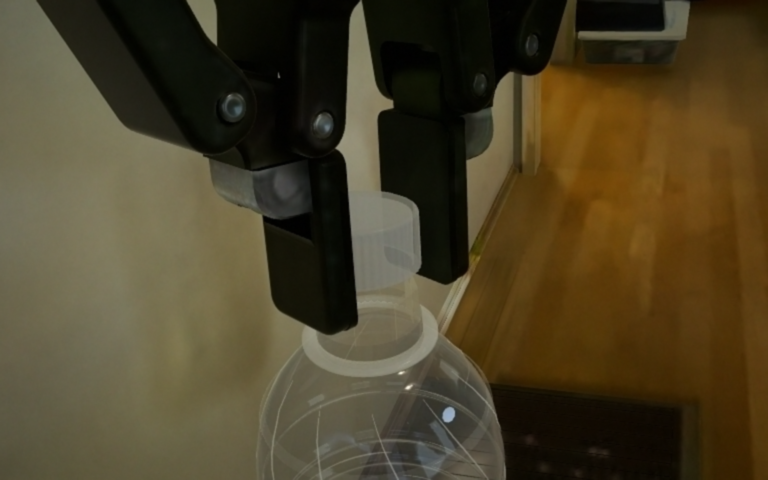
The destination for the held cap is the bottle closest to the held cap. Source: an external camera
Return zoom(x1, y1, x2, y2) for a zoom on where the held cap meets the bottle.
zoom(290, 150, 500, 360)
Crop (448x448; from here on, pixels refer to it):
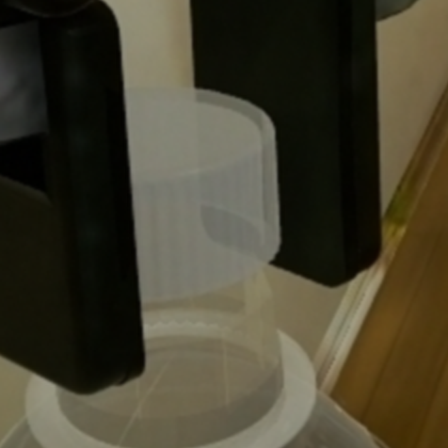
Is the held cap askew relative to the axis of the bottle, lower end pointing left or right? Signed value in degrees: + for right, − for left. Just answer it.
-2
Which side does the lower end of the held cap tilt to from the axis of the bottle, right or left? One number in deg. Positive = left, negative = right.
2
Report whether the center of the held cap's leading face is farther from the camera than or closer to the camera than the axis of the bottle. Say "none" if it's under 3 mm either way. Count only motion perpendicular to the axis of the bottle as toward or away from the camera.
none
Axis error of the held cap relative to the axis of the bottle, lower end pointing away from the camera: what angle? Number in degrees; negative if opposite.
-7
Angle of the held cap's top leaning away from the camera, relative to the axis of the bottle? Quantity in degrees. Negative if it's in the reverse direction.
7
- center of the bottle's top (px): [161, 288]
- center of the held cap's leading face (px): [142, 246]
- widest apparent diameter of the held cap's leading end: 276 px
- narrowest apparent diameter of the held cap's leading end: 108 px
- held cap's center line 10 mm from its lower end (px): [137, 157]
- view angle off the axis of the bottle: 59°
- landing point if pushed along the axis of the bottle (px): [145, 282]
